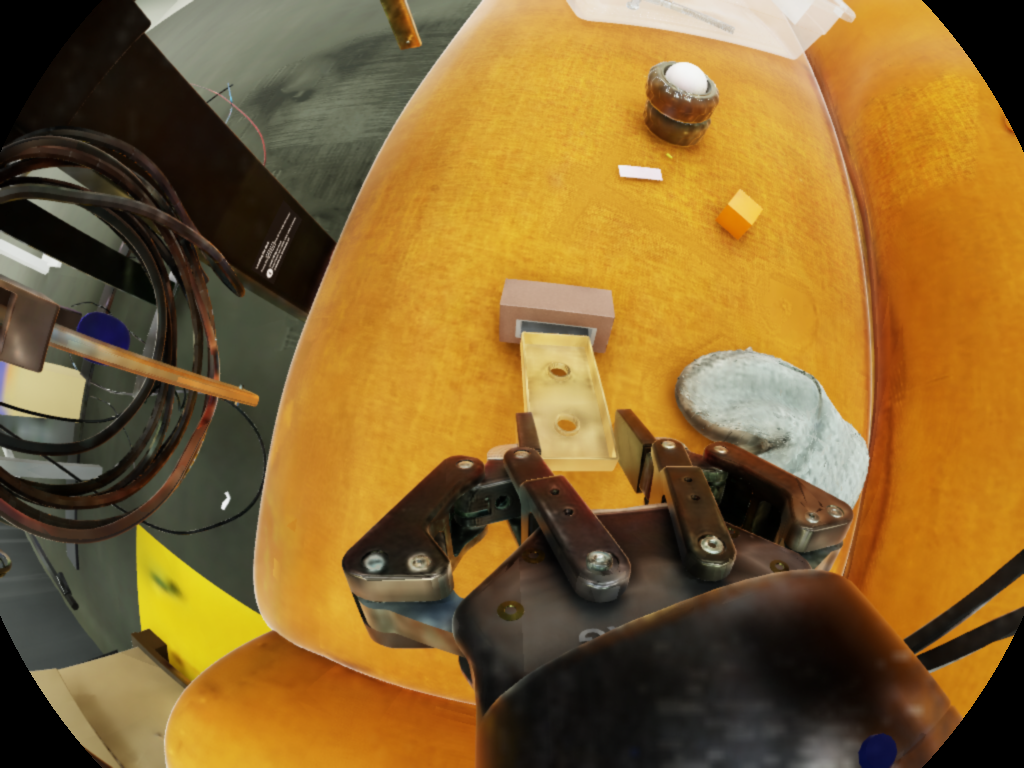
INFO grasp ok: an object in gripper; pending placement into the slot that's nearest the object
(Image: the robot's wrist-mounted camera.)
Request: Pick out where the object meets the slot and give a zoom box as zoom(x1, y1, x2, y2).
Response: zoom(430, 280, 670, 520)
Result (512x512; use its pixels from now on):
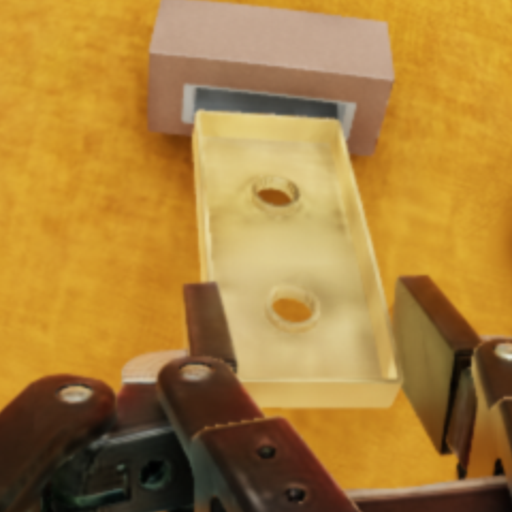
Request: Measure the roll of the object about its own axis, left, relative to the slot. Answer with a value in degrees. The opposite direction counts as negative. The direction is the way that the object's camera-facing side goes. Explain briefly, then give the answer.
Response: Across its leading end, its midline runs from (193, 123) to (336, 132)
Matched to the slot, that would run from (193, 125) to (336, 129)
So it's rolled about 3° right
Answer: -3
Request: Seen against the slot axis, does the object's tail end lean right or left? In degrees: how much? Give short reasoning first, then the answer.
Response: Leading end at (266, 127)
50 mm back along its center line: (287, 261)
If it were straight, that would be at (257, 270)
The difference has a component of 29.5 px right
At about 4.31 px/mm, that's 29.5 / 4.31 = 6.8 mm
Its tail end leans asin(6.8 / 50) = 8° that way, so its leading end points left
Answer: 8 degrees right
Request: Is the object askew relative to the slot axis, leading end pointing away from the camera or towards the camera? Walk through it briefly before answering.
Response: Leading end at (266, 127)
50 mm back along its center line: (287, 261)
If it were straight, that would be at (257, 270)
The difference has a component of 8.9 px towards the camera
At about 2.71 px/mm, that's 8.9 / 2.71 = 3.3 mm
Its tail end leans asin(3.3 / 50) = 4° that way, so its leading end points away from the camera
Answer: Away
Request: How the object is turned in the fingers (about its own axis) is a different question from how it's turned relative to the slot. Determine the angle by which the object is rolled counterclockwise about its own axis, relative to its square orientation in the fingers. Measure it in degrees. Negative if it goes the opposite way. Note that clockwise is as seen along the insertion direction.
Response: -4
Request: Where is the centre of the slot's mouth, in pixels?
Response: (267, 112)
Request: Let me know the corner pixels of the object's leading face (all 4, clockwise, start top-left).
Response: (195, 109), (339, 118), (332, 145), (192, 136)
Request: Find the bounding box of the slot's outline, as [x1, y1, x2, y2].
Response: [191, 86, 347, 137]
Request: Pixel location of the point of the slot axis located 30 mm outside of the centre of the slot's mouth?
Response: (263, 188)
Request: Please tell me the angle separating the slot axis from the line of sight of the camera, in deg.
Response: 41
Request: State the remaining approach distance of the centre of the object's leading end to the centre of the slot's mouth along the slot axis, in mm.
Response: 8.3 mm
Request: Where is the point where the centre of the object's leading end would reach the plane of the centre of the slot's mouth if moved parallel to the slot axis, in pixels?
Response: (267, 107)
